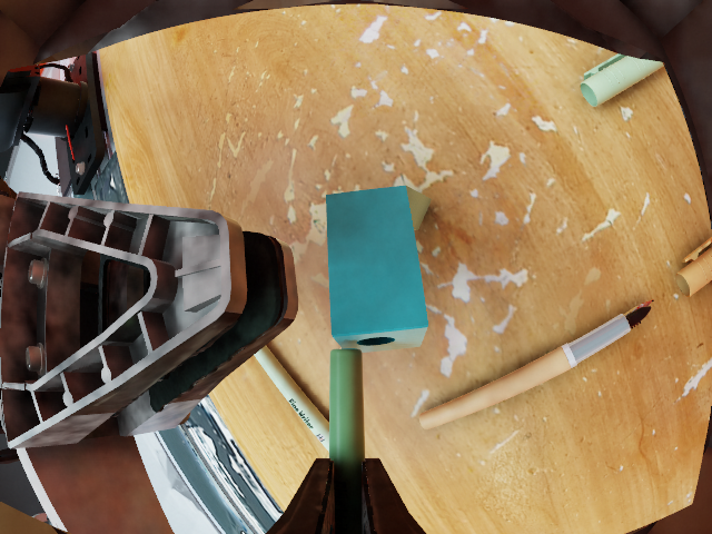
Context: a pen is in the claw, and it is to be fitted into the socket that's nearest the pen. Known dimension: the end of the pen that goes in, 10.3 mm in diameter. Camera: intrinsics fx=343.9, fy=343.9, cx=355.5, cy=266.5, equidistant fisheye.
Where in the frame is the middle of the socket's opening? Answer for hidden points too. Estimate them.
[375, 341]
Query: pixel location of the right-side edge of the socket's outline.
[395, 339]
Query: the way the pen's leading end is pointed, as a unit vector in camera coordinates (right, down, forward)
[-0.01, -0.96, 0.27]
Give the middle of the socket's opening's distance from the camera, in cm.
10.4 cm
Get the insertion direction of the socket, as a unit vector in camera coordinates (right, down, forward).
[-0.07, -0.91, 0.41]
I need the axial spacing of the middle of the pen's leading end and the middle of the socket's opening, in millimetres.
2.1
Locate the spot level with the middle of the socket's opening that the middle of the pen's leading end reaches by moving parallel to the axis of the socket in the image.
[345, 341]
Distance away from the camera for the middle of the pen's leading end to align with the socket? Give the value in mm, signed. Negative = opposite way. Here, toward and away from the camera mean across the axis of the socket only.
2.8
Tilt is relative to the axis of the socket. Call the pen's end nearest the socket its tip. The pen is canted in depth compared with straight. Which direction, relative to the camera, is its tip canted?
Toward the camera
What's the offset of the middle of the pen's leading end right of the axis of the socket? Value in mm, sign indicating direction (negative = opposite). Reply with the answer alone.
-8.9
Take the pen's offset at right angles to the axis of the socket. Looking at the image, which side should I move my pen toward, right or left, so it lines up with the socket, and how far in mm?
Right, 8.9 mm
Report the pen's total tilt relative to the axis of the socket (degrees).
10
